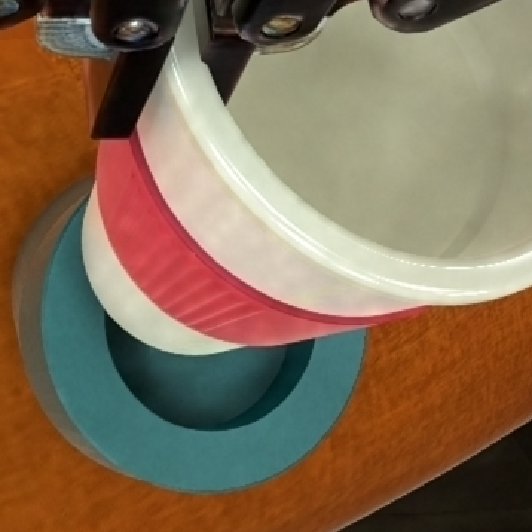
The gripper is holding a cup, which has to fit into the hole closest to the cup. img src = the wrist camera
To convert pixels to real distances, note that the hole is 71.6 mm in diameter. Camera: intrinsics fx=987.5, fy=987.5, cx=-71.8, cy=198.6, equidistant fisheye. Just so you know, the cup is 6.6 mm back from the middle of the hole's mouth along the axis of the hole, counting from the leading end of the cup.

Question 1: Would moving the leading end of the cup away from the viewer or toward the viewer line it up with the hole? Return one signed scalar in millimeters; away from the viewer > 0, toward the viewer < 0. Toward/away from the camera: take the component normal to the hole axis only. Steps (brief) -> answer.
Leading end at [191, 243], hole at [214, 316]
Gap along the axis ≈ 6.6 mm
Pushed straight in, it lands at [184, 246]
Its miss has a component of 9.9 px toward the viewer
Scale that way ≈ 2.99 px/mm
Offset = 9.9 / 2.99 = 3.3 mm
Answer: 3.3

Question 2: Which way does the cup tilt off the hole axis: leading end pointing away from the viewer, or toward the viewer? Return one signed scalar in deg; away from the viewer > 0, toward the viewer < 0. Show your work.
Leading end at [191, 243]
50 mm back along its center line: [237, 199]
If it were straight, that would be at [253, 217]
The difference has a component of 9.3 px toward the viewer
At about 3.5 px/mm, that's 9.3 / 3.5 = 2.7 mm
Its rear end leans asin(2.7 / 50) = 3° that way, so its leading end points away from the viewer
Answer: 3

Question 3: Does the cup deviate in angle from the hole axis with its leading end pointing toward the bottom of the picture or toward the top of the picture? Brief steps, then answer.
Leading end at [191, 243]
50 mm back along its center line: [237, 199]
If it were straight, that would be at [253, 217]
The difference has a component of 21.7 px toward the top of the picture
At about 3.88 px/mm, that's 21.7 / 3.88 = 5.6 mm
Its rear end leans asin(5.6 / 50) = 6° that way, so its leading end points toward the bottom of the picture
Answer: down

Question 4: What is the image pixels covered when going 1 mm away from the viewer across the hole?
3.0

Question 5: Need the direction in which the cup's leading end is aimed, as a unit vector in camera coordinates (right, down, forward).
[0.01, 0.27, 0.96]
